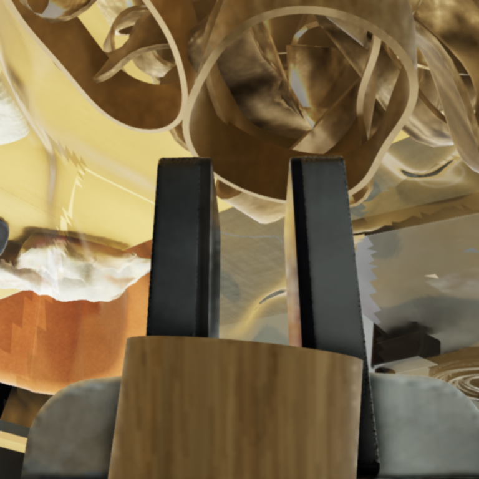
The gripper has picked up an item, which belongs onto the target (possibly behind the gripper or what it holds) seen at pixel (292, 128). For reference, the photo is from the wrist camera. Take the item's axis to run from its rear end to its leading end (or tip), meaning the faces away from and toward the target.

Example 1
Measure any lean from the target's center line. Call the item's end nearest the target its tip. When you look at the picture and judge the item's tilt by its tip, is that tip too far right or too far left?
The tip is too far left.

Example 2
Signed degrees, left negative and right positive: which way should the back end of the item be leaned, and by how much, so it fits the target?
-8°

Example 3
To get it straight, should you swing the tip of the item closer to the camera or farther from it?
farther

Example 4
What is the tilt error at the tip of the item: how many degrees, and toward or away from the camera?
14° toward the camera

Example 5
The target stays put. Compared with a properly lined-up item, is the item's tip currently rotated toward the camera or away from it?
The tip is rotated 14° toward the camera.

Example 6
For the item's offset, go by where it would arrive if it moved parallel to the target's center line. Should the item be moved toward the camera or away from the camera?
away from the camera

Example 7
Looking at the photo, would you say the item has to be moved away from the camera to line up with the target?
Yes

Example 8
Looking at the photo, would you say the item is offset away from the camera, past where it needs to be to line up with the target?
No
